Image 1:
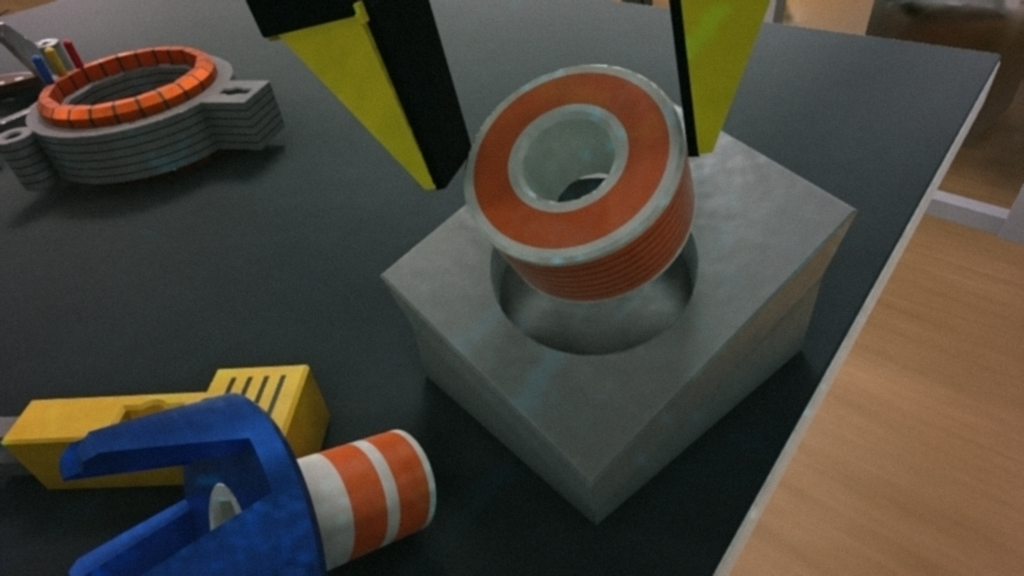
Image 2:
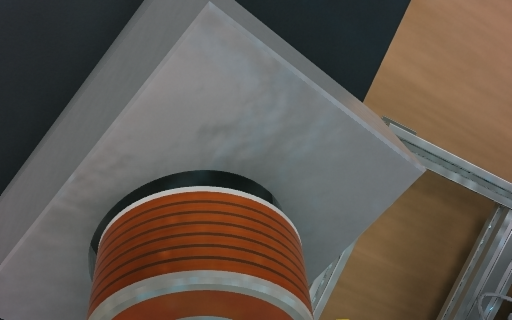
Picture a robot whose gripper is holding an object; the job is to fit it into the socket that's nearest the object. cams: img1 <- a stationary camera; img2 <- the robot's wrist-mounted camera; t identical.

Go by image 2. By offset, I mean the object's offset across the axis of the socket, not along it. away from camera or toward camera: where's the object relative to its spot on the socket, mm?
toward camera, 6.9 mm
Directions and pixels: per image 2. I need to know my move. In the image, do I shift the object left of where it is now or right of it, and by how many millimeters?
Left of it, 1.8 mm
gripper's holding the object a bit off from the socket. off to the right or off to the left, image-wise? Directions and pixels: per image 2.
to the right
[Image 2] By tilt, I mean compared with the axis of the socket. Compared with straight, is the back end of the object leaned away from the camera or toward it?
Away from the camera
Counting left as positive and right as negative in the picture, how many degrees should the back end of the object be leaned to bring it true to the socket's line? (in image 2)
-12°
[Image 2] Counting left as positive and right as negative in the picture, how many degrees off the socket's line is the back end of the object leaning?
12°
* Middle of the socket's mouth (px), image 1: [591, 259]
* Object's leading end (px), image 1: [594, 212]
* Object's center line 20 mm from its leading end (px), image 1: [571, 165]
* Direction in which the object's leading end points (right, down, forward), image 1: [0.35, 0.36, 0.87]
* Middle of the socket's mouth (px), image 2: [192, 254]
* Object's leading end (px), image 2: [201, 256]
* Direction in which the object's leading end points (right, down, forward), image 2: [-0.07, -0.66, 0.75]
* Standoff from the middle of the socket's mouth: 8.9 mm
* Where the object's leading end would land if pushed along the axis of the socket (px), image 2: [194, 230]
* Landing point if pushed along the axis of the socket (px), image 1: [595, 234]
